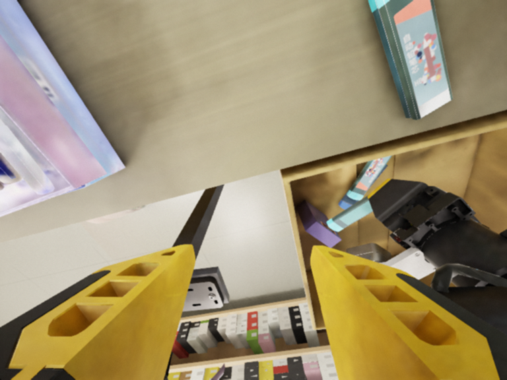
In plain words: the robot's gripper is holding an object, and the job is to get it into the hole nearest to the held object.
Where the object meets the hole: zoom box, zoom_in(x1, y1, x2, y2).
zoom_in(280, 170, 380, 270)
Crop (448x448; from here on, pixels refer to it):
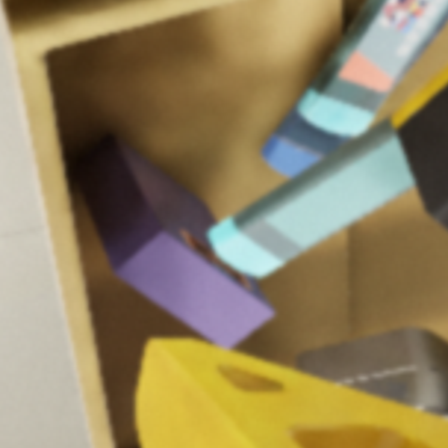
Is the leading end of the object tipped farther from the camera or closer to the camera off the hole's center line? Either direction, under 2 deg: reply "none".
Farther
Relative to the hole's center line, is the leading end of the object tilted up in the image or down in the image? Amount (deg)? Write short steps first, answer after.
Leading end at (226, 258)
50 mm back along its center line: (338, 190)
If it were straight, that would be at (328, 175)
The difference has a component of 18.0 px down in the image
At about 2.97 px/mm, that's 18.0 / 2.97 = 6.1 mm
Its tail end leans asin(6.1 / 50) = 7° that way, so its leading end points up in the image
=> Up, 7 deg
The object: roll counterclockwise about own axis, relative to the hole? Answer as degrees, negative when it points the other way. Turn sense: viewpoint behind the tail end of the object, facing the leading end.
4
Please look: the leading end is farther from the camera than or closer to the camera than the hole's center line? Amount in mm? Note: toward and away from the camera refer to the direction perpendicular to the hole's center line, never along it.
Hard to tell from this view: probably between 8.0 mm closer and 14.0 mm farther. I'd look again from closer, or from another side.
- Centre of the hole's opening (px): (216, 260)
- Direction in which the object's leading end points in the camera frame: [-0.60, 0.61, 0.51]
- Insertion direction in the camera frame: [-0.61, 0.71, 0.35]
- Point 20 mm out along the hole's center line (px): (255, 228)
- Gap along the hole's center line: 3.7 mm
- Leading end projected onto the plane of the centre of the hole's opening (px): (219, 264)
